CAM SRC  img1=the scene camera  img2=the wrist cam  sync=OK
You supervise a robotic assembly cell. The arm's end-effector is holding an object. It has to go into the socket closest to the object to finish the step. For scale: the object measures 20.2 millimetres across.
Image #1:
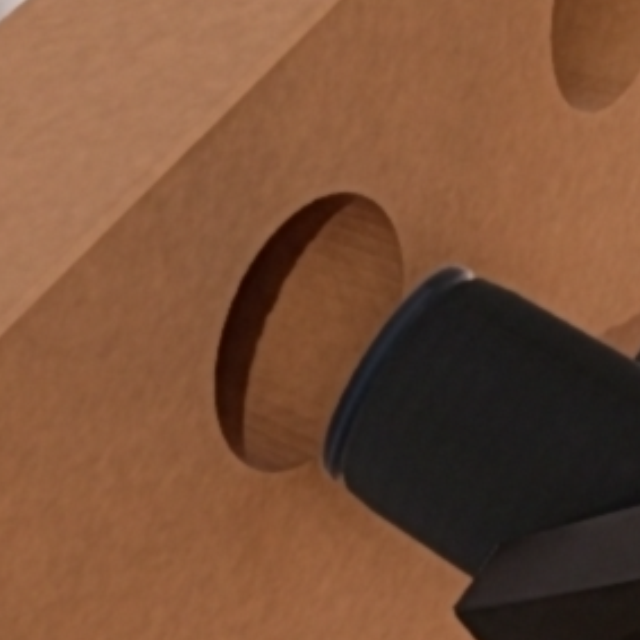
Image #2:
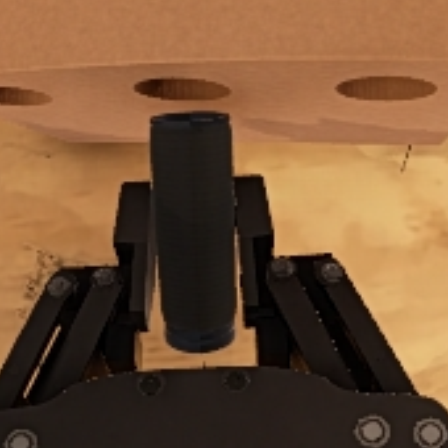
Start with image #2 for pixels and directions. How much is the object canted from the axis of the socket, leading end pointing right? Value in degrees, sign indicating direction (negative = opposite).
-5
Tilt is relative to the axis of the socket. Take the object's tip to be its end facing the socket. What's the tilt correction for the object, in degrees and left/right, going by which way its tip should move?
5° right
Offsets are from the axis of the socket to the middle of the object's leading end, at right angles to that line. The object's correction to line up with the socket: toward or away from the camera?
Toward
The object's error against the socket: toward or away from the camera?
Away
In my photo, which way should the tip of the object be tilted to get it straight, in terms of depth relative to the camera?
Away from the camera
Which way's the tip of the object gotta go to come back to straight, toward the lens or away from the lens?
Away
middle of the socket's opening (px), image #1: (315, 335)
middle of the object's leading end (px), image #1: (391, 370)
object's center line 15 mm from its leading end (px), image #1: (558, 473)
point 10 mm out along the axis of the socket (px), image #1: (418, 376)
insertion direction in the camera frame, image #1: [-0.72, -0.32, 0.61]
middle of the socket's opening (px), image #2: (182, 90)
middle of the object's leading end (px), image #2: (189, 116)
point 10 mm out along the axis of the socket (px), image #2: (180, 131)
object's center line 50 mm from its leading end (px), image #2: (198, 306)
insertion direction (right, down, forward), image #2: [0.04, -1.00, 0.07]
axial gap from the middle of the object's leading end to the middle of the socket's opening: 6 mm
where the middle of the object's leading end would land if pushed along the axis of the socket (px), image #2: (190, 92)
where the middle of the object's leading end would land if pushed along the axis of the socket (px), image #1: (334, 347)
